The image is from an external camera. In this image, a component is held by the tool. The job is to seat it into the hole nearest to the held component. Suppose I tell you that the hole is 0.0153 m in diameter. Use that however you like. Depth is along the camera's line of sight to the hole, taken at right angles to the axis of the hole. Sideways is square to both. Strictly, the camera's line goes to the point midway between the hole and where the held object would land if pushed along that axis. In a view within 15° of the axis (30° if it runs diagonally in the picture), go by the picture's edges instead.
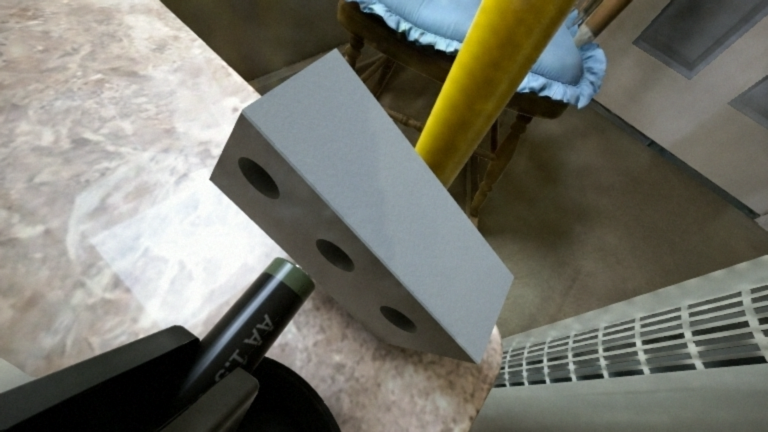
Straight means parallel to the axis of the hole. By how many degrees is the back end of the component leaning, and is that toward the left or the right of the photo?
2°, toward the right.

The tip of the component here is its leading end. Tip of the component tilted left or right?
Left

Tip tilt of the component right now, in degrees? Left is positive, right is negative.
+2°

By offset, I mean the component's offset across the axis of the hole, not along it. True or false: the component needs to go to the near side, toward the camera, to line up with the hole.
False

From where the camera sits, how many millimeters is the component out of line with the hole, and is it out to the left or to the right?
5.7 mm, to the left
